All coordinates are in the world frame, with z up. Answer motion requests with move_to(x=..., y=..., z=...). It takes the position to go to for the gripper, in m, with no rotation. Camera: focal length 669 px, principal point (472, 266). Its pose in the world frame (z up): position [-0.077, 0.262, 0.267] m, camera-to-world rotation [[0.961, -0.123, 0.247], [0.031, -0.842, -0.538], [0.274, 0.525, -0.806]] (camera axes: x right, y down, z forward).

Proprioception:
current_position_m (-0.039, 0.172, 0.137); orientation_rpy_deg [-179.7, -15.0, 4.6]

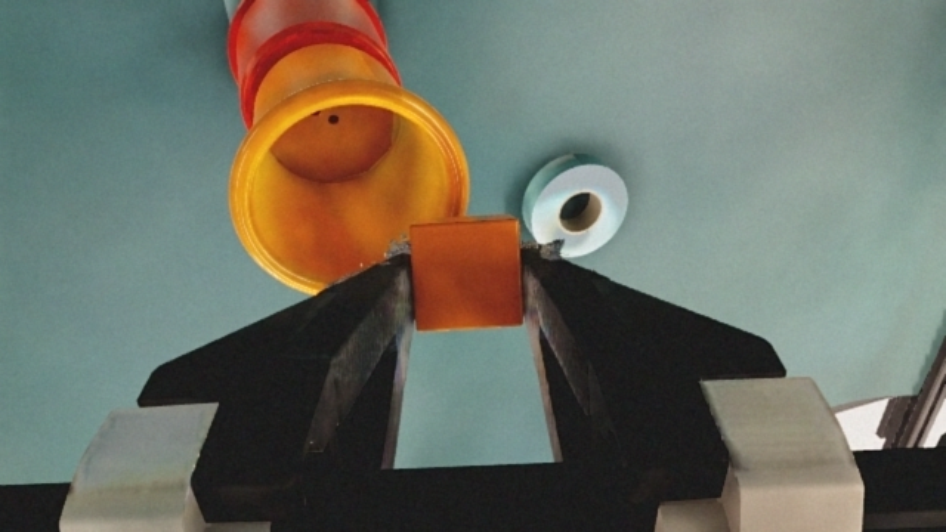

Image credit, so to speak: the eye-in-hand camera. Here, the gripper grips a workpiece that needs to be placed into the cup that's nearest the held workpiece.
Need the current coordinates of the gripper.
(-0.039, 0.172, 0.137)

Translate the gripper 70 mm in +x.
move_to(x=0.031, y=0.172, z=0.137)
